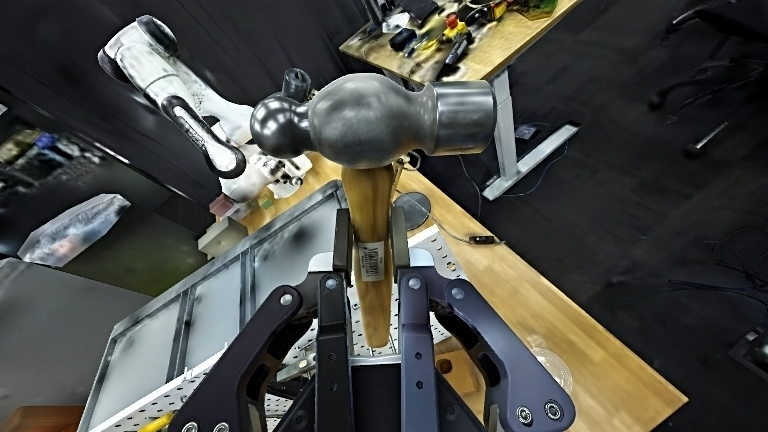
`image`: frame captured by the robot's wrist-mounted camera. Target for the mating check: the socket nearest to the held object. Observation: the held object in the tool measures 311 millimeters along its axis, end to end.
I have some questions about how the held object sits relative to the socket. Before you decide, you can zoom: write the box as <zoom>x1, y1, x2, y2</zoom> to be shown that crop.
<zoom>300, 192, 540, 432</zoom>
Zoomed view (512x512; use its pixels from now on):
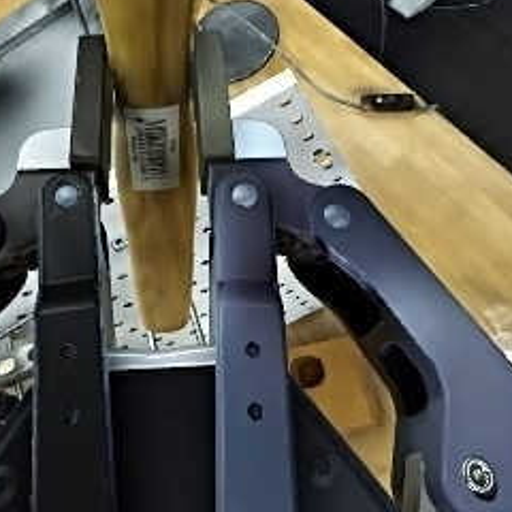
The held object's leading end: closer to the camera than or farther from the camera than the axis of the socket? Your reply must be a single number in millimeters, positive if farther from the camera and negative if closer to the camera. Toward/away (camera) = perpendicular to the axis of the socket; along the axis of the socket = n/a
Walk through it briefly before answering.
Leading end at (165, 313), socket at (306, 371)
Gap along the axis ≈ 317.2 mm
Pushed straight in, it lands at (312, 371)
Its miss has a component of 5.3 px closer to the camera
Scale that way ≈ 1.05 px/mm
Offset = 5.3 / 1.05 = 5.0 mm
Answer: -5.0
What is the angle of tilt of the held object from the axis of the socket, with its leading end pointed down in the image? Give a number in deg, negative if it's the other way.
13
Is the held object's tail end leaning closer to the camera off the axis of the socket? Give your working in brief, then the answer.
Leading end at (165, 313)
50 mm back along its center line: (163, 286)
If it were straight, that would be at (121, 295)
The difference has a component of 31.9 px closer to the camera
At about 1.69 px/mm, that's 31.9 / 1.69 = 18.9 mm
Its tail end leans asin(18.9 / 50) = 22° that way, so its leading end points farther from the camera
Answer: yes
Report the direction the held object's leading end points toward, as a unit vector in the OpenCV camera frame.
[0.00, 0.63, 0.78]
